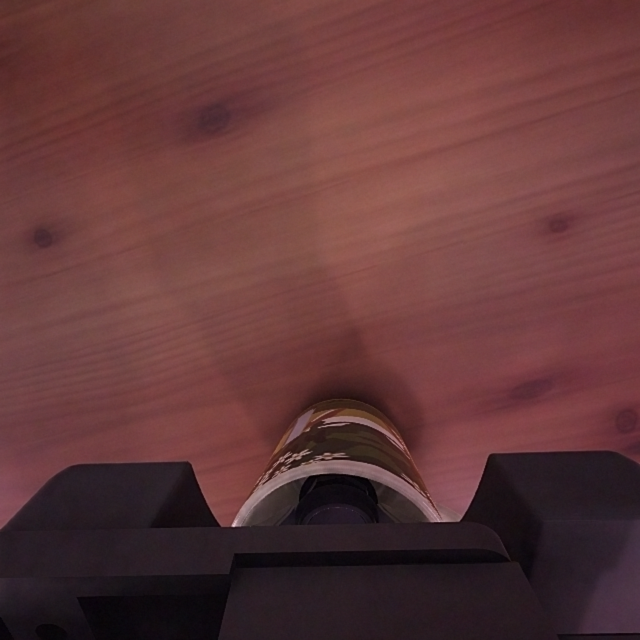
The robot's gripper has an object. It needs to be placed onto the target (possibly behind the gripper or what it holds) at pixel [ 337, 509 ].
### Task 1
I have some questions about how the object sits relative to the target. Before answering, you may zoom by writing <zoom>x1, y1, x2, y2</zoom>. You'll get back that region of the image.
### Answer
<zoom>250, 440, 400, 590</zoom>
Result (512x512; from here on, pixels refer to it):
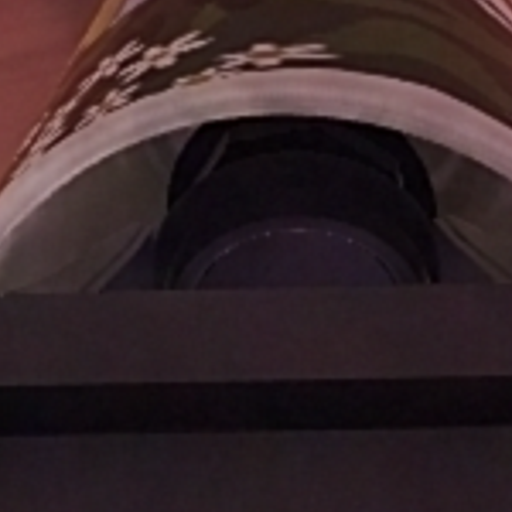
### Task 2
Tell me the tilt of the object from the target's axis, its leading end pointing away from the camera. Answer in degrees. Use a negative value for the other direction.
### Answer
-9
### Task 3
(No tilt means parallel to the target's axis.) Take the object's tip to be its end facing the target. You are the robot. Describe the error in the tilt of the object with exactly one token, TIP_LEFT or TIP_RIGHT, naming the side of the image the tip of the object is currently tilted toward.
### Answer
TIP_LEFT
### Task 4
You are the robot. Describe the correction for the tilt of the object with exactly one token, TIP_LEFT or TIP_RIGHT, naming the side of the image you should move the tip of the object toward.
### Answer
TIP_RIGHT
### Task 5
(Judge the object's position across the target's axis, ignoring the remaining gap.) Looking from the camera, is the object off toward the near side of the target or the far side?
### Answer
Far side
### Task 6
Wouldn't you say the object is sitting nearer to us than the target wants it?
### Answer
No
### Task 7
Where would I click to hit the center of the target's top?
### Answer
[298, 236]
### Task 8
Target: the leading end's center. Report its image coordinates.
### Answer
[295, 270]
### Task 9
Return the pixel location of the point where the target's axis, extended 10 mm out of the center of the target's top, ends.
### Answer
[295, 293]
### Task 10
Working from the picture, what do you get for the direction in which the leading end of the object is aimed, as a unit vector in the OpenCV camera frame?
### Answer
[0.01, -0.27, 0.96]
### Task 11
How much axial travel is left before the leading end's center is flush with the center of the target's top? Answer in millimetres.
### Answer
4.8 mm
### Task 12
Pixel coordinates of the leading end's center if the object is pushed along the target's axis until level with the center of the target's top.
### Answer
[296, 243]
